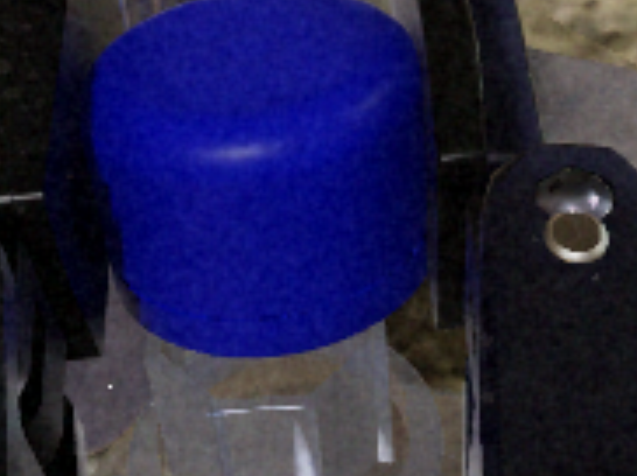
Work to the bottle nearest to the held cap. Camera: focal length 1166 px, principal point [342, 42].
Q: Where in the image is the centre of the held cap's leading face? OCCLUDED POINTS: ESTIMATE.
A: [276, 247]

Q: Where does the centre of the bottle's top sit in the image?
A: [266, 312]

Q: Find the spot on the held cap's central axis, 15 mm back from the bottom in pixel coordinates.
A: [255, 105]

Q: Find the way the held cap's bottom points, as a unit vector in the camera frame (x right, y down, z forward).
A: [0.09, 0.88, 0.46]

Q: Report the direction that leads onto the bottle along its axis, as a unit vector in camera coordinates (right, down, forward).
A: [0.06, 0.82, 0.57]

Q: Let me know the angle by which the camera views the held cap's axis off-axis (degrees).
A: 53.1

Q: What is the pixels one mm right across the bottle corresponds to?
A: 10.6

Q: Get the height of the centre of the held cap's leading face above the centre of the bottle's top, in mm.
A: 8.2

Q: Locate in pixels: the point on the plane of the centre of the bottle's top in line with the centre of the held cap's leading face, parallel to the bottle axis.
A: [284, 309]

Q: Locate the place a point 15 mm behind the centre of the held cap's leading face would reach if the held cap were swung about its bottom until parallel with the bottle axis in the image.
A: [260, 116]

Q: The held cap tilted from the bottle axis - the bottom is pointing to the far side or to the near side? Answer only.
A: near side

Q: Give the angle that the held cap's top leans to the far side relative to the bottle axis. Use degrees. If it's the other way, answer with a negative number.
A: 7.1

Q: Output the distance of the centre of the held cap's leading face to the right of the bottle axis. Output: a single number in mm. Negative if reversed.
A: 1.7

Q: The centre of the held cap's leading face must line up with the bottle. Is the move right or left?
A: left
